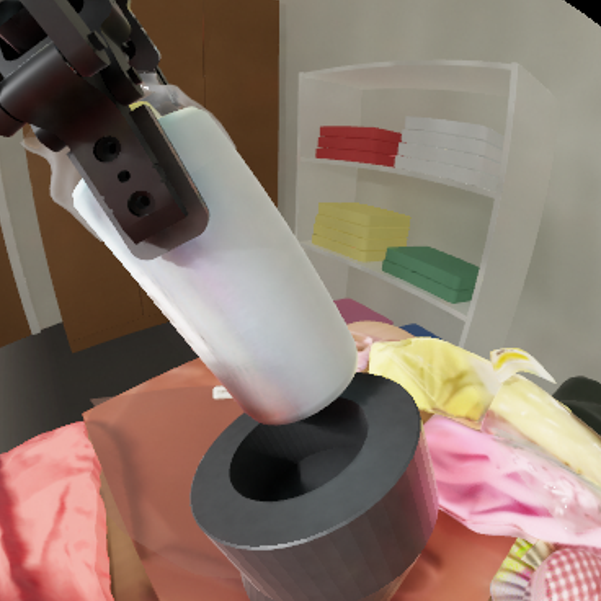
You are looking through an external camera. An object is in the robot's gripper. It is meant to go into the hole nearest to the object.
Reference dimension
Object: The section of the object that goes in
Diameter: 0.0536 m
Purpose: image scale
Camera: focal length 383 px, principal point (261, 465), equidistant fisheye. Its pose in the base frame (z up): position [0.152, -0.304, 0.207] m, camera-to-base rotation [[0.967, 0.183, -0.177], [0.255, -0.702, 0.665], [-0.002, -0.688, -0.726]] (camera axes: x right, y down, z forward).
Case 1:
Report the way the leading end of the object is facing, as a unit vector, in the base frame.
[0.49, 0.16, -0.86]
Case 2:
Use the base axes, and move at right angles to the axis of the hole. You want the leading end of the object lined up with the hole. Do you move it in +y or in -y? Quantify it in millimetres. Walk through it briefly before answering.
Move right ≈ -13.7 mm, along [0.80, 0.44, 0.42]
Move away from the camera ≈ -21.5 mm, along [-0.39, 0.90, -0.20]
y: -13.7 × 0.44 + -21.5 × 0.9 = -25.4 mm
Final answer: -y, 25.4 mm
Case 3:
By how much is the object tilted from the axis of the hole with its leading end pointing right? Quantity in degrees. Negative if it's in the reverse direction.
+6
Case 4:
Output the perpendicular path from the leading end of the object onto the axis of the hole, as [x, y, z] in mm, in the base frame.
[-2.6, -25.3, -1.4]
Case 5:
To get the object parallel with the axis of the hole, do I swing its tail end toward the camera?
no
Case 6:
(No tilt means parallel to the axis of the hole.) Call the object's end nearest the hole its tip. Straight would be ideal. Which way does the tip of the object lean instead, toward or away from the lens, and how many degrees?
Away from the lens, 8°
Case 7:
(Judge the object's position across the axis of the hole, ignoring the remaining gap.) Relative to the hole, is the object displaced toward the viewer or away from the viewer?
Away from the viewer
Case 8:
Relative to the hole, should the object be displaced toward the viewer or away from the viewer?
Toward the viewer
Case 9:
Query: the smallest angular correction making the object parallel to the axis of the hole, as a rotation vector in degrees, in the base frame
[-8, 2, -4]
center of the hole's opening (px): (295, 443)
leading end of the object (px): (301, 379)
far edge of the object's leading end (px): (284, 353)
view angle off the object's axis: 56°
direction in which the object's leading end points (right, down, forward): [0.52, 0.56, 0.64]
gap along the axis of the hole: 12.5 mm
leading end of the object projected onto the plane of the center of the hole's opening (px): (312, 402)
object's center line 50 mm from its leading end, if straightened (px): (244, 271)
